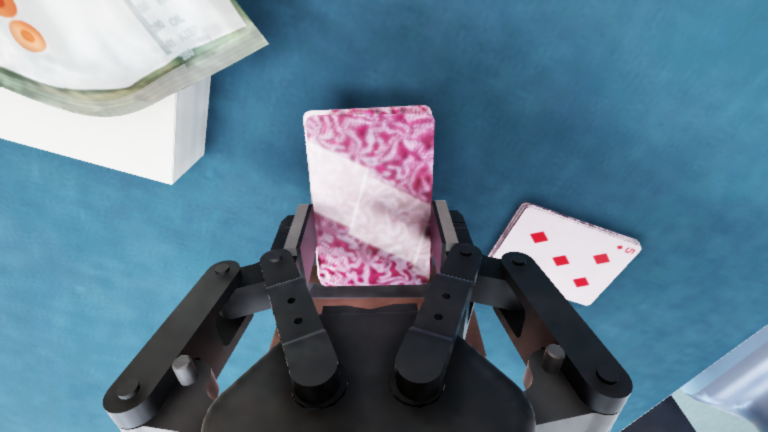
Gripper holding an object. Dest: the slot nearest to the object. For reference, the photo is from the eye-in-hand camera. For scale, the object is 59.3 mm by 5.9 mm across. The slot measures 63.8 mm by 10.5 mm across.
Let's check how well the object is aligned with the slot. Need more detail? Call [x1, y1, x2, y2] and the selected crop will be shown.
[240, 50, 510, 320]
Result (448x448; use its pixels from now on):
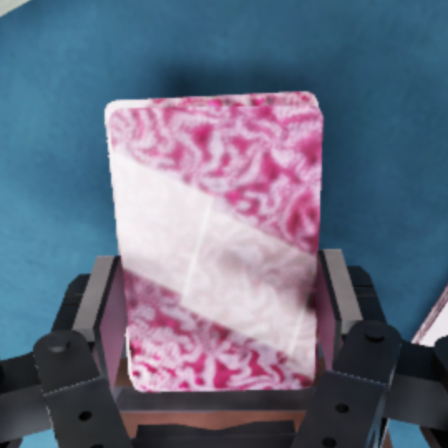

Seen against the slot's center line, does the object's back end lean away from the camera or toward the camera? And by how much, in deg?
Away, 11 degrees
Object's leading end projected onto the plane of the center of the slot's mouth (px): [224, 390]
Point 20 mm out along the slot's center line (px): [214, 349]
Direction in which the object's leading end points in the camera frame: [0.03, 0.93, 0.36]
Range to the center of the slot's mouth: 20.2 cm
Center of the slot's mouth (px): [216, 398]
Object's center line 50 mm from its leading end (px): [218, 237]
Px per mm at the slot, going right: 3.2

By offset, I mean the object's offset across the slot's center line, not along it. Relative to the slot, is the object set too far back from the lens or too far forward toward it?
Too far back from the lens, 3.6 mm.

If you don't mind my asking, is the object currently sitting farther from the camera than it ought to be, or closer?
farther
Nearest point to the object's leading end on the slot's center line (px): [216, 394]

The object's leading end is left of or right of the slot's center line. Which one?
Right

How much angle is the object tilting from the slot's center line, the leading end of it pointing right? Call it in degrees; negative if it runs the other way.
0
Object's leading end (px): [224, 386]

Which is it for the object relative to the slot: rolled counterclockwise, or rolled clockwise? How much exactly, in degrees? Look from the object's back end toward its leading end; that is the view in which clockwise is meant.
Counterclockwise, 1 degree

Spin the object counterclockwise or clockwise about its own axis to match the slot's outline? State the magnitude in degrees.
Clockwise, 1 degree
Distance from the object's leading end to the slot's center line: 4.4 mm
